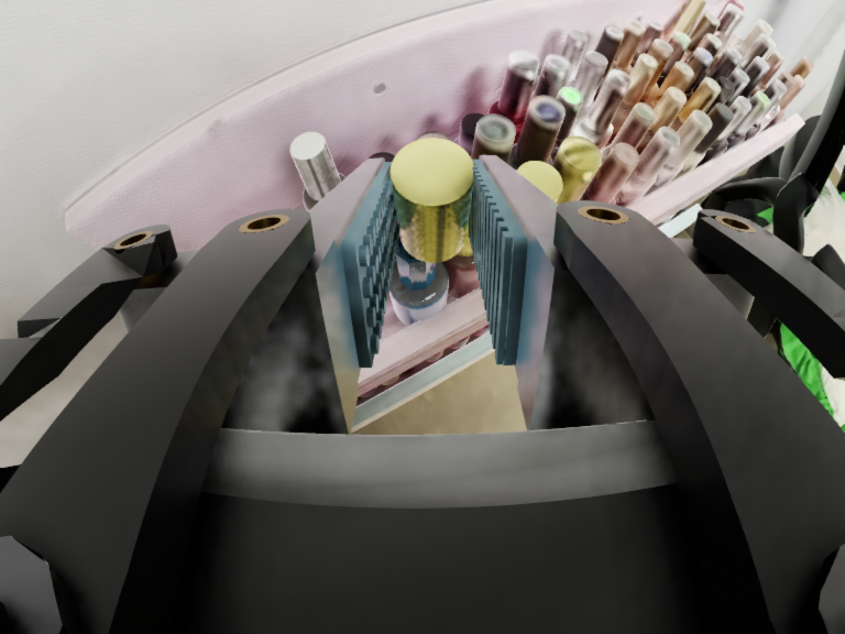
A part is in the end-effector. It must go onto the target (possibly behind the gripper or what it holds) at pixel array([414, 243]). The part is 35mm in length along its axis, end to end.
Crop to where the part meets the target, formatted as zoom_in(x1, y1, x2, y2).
zoom_in(310, 100, 520, 310)
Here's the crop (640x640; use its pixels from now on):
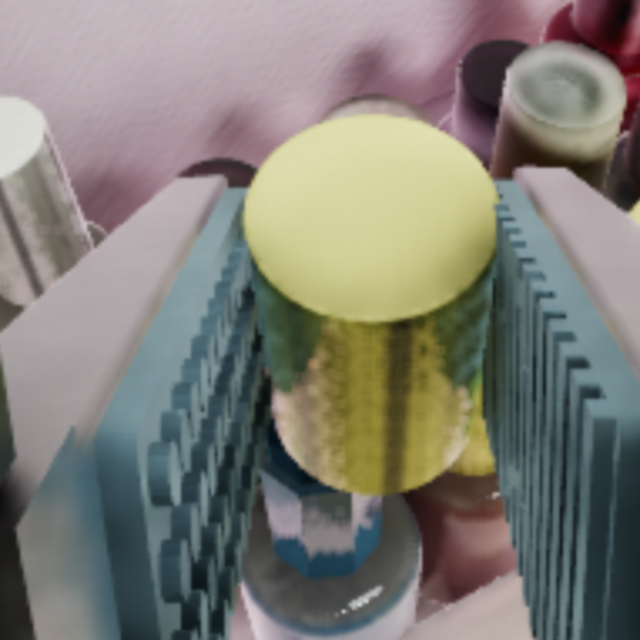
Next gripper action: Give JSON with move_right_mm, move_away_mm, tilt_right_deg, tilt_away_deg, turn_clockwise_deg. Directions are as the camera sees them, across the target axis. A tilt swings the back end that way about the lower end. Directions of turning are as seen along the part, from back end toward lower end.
{"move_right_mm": -6.5, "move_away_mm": 6.8, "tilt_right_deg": 1, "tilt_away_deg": 1, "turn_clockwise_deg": 0}
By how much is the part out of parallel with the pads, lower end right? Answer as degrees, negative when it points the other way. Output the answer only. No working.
-1
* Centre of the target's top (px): (317, 436)
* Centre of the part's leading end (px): (374, 403)
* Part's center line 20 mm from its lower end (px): (373, 306)
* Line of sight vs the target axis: 25 degrees
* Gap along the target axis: 0.0222 m
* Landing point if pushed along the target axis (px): (373, 485)
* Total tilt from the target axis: 1 degree
